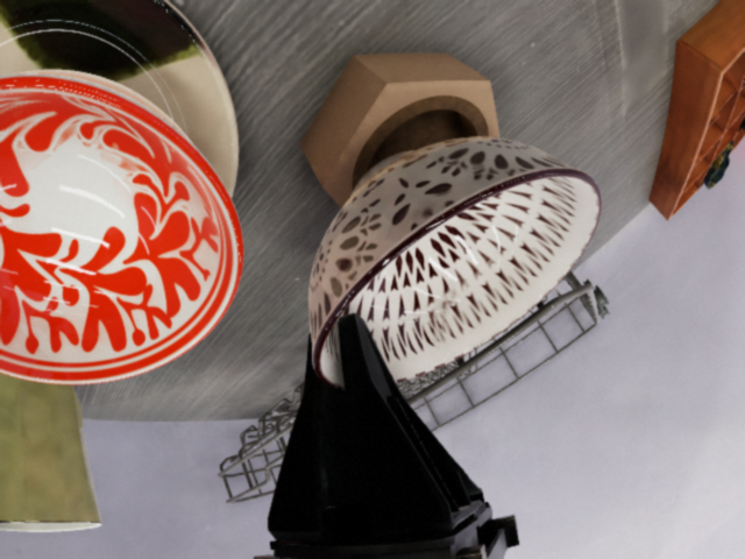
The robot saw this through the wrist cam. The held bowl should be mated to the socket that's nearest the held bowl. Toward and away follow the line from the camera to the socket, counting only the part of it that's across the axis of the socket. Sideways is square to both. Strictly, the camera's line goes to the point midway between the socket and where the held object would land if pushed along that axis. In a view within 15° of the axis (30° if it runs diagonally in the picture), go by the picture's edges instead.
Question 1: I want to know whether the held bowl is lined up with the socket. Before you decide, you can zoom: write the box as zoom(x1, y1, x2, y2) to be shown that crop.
zoom(180, 20, 530, 370)
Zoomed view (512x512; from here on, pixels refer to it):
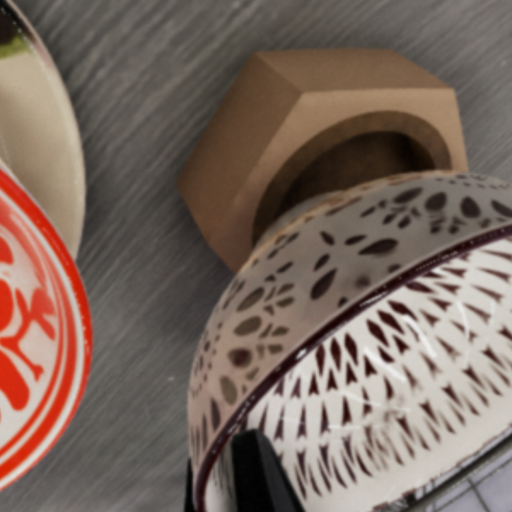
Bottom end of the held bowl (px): (320, 256)
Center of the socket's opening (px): (359, 213)
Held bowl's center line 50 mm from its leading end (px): (411, 386)
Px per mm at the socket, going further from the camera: 2.2
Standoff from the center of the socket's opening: 1.6 mm
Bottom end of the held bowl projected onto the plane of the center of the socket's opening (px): (317, 253)
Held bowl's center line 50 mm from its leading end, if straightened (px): (412, 387)
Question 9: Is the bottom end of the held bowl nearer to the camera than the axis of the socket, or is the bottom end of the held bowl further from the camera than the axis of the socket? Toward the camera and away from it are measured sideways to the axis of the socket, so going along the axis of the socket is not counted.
Further
